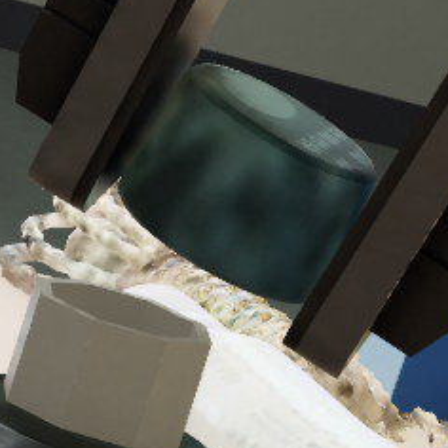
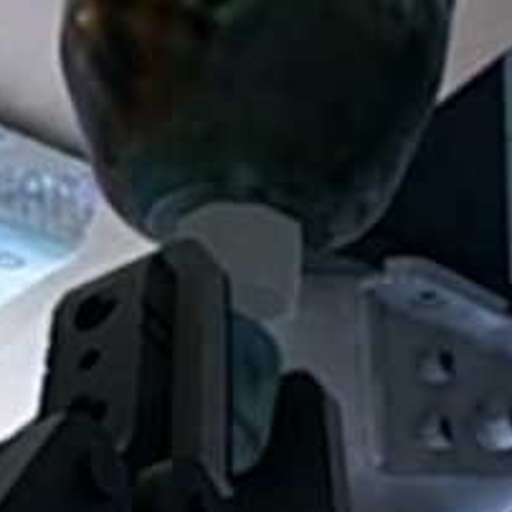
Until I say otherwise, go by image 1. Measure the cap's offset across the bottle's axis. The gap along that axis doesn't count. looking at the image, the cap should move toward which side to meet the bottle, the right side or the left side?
the left side
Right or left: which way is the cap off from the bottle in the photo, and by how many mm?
Right, 6.5 mm
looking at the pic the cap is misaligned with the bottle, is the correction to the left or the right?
to the left
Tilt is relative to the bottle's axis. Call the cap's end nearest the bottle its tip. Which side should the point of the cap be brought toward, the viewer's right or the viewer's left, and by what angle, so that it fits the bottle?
The viewer's right, 12.3°
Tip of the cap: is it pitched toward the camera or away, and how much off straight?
Away, 3.8°
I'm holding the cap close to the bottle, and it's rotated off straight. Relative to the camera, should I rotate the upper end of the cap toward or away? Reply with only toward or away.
away
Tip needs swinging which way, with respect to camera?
Toward the camera.
